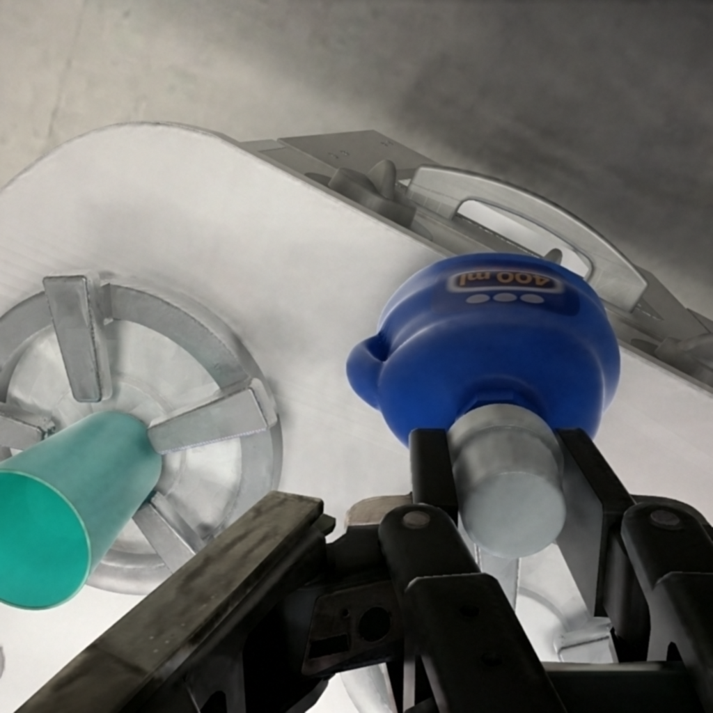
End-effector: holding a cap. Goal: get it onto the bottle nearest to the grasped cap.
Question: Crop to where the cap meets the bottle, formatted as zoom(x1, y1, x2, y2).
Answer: zoom(420, 370, 600, 550)
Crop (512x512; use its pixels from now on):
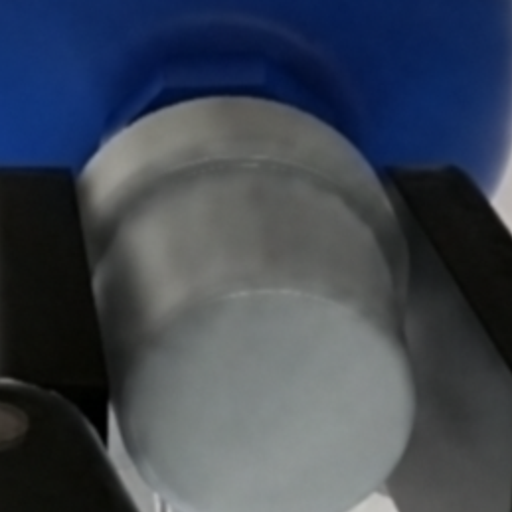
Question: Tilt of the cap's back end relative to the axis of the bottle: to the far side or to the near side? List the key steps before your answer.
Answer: If it were straight, the cap would be seen about 23° from end-on
It's seen about 27° from end-on
Its back end leans 27 - 23 = 4° to the far side, so its leading end points to the near side
Answer: Far side
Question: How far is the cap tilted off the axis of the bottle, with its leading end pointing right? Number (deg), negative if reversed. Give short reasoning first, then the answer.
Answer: Leading end at [222, 249]
20 mm back along its center line: [258, 385]
If it were straight, that would be at [221, 370]
The difference has a component of 38.0 px right
At about 15.44 px/mm, that's 38.0 / 15.44 = 2.5 mm
Its back end leans asin(2.5 / 20) = 7° that way, so its leading end points left
Answer: -7
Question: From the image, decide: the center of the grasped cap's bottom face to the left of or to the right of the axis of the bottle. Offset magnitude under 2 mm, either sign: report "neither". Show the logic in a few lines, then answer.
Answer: Leading end at [222, 249], bottle at [220, 197]
Gap along the axis ≈ 10.4 mm
Pushed straight on, it lands at [223, 196]
Its miss has a component of 3.1 px right
Scale that way ≈ 12.94 px/mm
Offset = 3.1 / 12.94 = 0.2 mm
Answer: neither
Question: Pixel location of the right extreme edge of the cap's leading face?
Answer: [393, 245]
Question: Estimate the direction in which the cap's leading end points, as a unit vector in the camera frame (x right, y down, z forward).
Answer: [0.05, -0.33, 0.94]
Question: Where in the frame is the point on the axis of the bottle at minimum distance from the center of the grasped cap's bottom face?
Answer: [219, 250]
